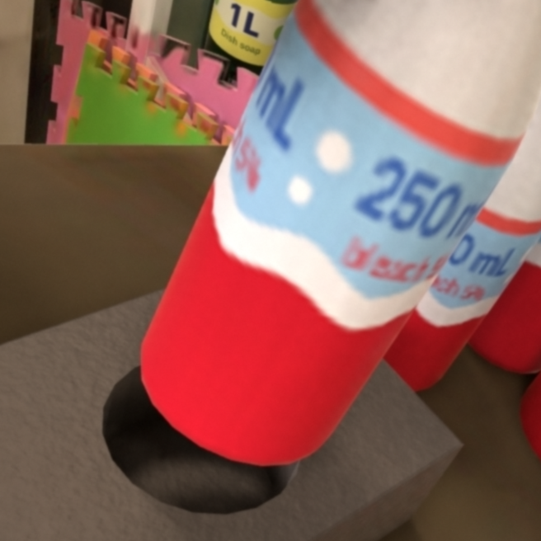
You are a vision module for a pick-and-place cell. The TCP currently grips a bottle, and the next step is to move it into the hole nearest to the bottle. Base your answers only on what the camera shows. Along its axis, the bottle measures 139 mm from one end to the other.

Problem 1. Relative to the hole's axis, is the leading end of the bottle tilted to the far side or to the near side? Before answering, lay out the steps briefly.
Leading end at (235, 396)
50 mm back along its center line: (333, 219)
If it were straight, that would be at (298, 228)
The difference has a component of 28.0 px to the far side
At about 3.23 px/mm, that's 28.0 / 3.23 = 8.7 mm
Its top leans asin(8.7 / 50) = 10° that way, so its leading end points to the near side
Final answer: Near side
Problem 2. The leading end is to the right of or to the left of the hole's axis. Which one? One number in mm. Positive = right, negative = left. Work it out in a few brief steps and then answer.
Leading end at (235, 396), hole at (207, 430)
Gap along the axis ≈ 12.7 mm
Pushed straight in, it lands at (222, 430)
Its miss has a component of 14.8 px right
Scale that way ≈ 4.36 px/mm
Offset = 14.8 / 4.36 = 3.4 mm
Final answer: +3.4
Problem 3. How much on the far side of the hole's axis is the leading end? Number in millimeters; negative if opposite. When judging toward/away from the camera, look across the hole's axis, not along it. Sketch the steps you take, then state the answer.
Leading end at (235, 396), hole at (207, 430)
Gap along the axis ≈ 12.7 mm
Pushed straight in, it lands at (222, 430)
Its miss has a component of 5.8 px to the far side
Scale that way ≈ 3.24 px/mm
Offset = 5.8 / 3.24 = 1.8 mm
Final answer: +1.8
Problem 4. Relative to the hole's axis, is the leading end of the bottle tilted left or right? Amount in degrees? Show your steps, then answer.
Leading end at (235, 396)
50 mm back along its center line: (333, 219)
If it were straight, that would be at (298, 228)
The difference has a component of 30.7 px right
At about 5.4 px/mm, that's 30.7 / 5.4 = 5.7 mm
Its top leans asin(5.7 / 50) = 7° that way, so its leading end points left
Final answer: 7° left
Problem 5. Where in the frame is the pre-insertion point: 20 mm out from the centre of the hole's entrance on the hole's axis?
(226, 375)
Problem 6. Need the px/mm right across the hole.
4.4
